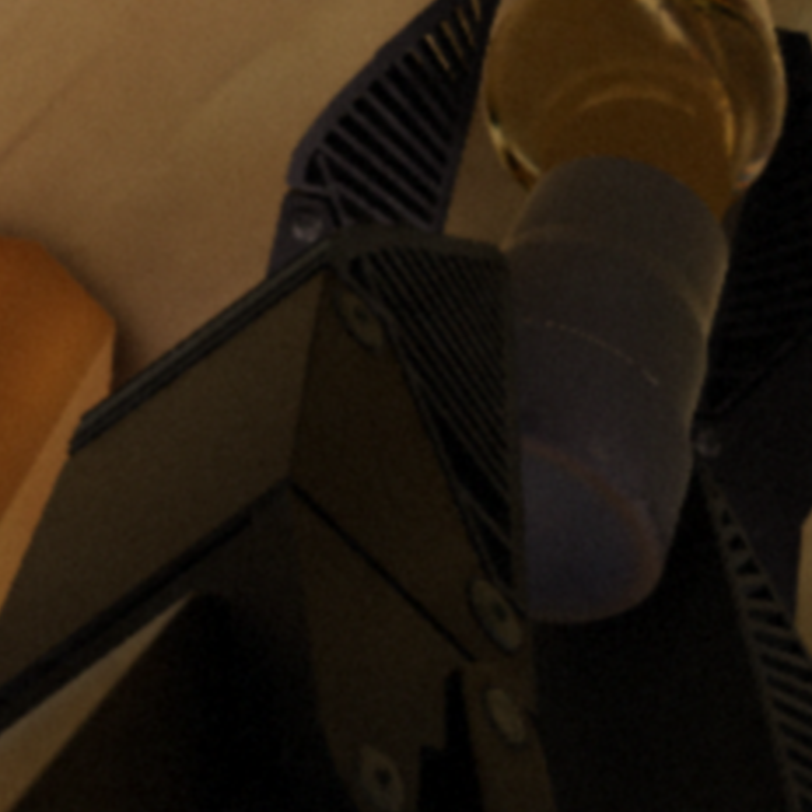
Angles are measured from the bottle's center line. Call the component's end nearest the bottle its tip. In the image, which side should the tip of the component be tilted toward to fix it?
Left
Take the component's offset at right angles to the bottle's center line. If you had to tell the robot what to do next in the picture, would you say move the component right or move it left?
I'd say move it right.
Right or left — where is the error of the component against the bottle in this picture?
Left
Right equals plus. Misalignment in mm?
-1.2 mm
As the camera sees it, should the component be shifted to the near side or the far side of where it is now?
the near side
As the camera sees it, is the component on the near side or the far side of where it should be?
the far side
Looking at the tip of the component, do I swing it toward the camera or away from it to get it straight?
Away
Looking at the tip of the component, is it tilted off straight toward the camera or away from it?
Toward
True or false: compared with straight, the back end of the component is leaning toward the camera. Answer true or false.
false
